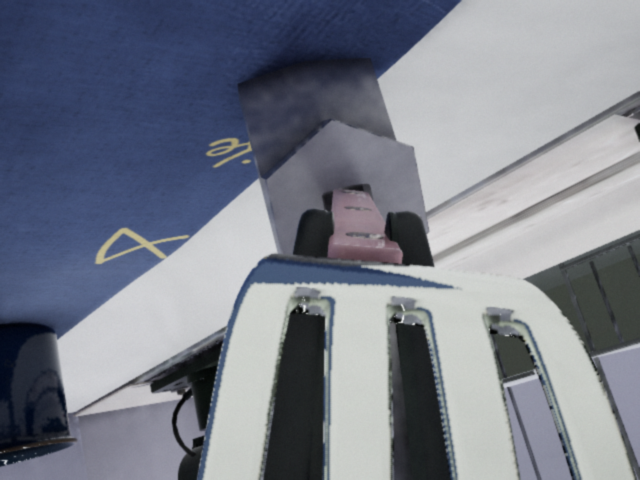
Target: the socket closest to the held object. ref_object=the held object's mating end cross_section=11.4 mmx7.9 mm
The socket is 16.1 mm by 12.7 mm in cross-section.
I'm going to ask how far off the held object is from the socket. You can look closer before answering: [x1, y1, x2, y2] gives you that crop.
[320, 150, 430, 260]
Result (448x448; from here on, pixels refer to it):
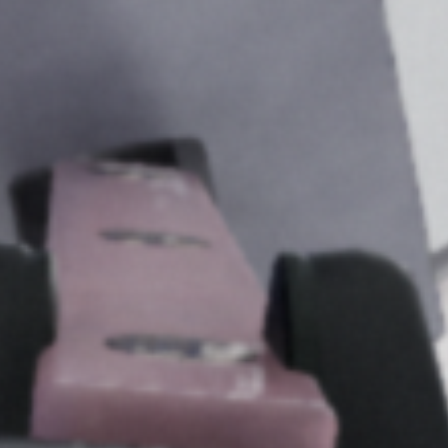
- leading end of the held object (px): (122, 209)
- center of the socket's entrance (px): (119, 229)
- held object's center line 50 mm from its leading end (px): (136, 283)
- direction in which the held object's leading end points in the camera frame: [0.02, -0.14, 0.99]
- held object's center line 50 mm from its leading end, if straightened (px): (276, 262)
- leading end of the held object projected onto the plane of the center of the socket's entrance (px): (121, 209)
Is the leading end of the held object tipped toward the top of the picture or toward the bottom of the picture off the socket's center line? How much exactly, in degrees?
up, 1 deg
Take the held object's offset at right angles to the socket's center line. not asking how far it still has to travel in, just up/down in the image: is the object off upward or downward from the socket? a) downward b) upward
b
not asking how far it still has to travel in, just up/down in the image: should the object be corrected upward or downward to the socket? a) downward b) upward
a
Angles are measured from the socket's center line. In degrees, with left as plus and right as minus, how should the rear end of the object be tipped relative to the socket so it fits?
-10°
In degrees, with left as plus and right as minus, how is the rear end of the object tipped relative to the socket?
+10°
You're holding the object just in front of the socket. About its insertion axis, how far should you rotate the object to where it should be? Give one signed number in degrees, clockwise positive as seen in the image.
-17°
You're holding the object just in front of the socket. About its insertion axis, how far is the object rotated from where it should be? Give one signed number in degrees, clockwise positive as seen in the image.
+17°
